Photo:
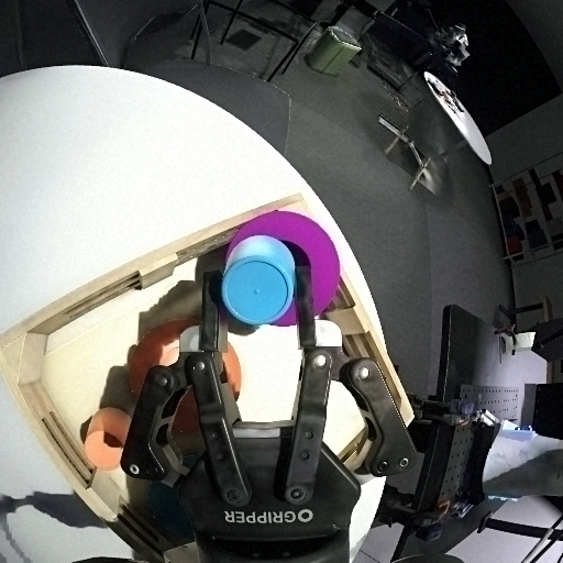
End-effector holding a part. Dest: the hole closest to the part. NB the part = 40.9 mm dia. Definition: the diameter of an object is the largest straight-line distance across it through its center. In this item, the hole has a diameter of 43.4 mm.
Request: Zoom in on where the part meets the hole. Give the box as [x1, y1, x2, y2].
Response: [170, 200, 340, 370]
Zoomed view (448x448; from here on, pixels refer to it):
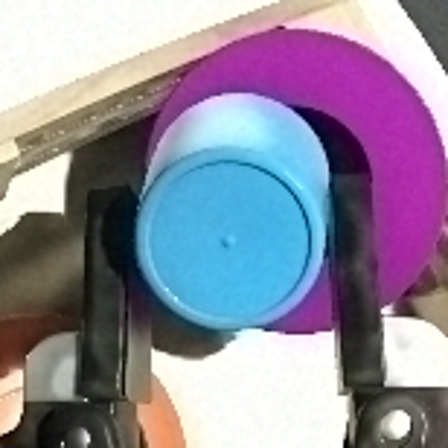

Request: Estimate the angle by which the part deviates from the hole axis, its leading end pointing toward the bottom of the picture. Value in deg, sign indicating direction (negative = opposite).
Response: -3.0

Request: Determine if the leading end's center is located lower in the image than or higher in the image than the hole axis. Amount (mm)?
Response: higher, 4.7 mm

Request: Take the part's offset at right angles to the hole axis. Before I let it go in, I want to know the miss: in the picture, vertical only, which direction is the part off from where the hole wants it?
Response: Up

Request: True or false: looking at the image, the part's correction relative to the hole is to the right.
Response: True

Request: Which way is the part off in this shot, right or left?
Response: It's off to the left.

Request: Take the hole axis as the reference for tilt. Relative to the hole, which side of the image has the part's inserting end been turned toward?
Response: Left

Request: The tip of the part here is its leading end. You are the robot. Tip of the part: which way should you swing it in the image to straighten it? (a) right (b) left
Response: a

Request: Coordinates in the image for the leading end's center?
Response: (239, 183)

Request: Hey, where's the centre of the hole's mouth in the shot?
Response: (292, 185)

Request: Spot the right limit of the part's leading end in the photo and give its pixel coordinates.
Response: (329, 182)

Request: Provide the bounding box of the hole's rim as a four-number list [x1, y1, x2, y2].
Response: [214, 106, 371, 263]

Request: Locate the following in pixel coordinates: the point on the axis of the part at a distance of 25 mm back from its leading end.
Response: (235, 205)

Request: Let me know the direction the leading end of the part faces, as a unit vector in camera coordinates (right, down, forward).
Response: [-0.04, -0.22, 0.98]

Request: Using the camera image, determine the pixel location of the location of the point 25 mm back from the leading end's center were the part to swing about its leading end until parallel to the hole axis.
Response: (214, 199)

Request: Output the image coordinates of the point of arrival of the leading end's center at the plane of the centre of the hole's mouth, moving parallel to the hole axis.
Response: (263, 168)
